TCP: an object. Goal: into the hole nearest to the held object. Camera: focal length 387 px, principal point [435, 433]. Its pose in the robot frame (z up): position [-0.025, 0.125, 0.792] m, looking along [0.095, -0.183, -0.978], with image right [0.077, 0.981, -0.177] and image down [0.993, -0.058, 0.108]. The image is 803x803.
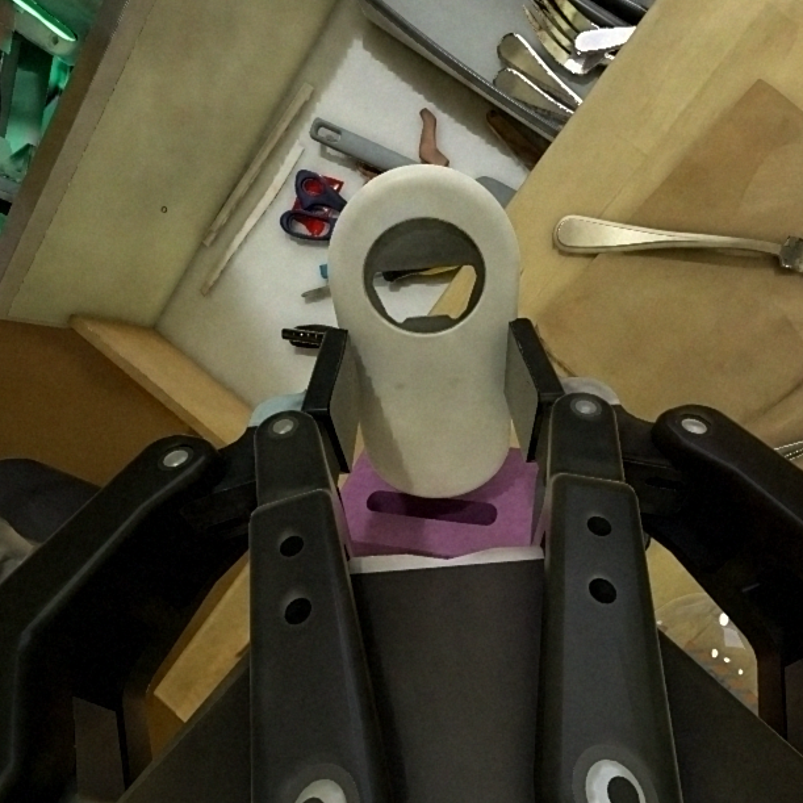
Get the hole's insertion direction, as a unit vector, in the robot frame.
[0.84, -0.09, -0.54]
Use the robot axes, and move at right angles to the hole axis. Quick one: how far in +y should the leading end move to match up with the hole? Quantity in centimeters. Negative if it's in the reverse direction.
-0.49
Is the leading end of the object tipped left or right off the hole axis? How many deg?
Left, 1 degree
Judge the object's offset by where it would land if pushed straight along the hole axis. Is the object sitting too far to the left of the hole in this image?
No
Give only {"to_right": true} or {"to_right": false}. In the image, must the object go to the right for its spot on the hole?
{"to_right": false}
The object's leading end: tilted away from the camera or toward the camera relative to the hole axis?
Toward
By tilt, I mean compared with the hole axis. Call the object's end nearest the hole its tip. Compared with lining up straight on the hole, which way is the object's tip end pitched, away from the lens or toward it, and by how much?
Toward the lens, 2°
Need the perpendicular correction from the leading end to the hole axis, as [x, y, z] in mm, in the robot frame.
[0.2, -4.9, 1.1]
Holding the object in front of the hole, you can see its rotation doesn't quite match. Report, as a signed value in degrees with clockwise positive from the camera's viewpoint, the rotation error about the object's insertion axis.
-14 degrees
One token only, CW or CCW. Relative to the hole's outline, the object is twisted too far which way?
CCW
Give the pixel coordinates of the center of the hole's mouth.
[429, 507]
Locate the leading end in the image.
[441, 494]
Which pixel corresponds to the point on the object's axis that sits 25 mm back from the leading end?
[437, 442]
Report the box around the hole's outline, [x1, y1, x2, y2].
[367, 491, 497, 525]
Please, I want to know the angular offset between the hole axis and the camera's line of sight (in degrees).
41 degrees
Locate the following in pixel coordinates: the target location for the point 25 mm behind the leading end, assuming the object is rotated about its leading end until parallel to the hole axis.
[436, 444]
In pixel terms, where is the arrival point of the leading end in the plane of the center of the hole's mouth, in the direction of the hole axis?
[442, 505]
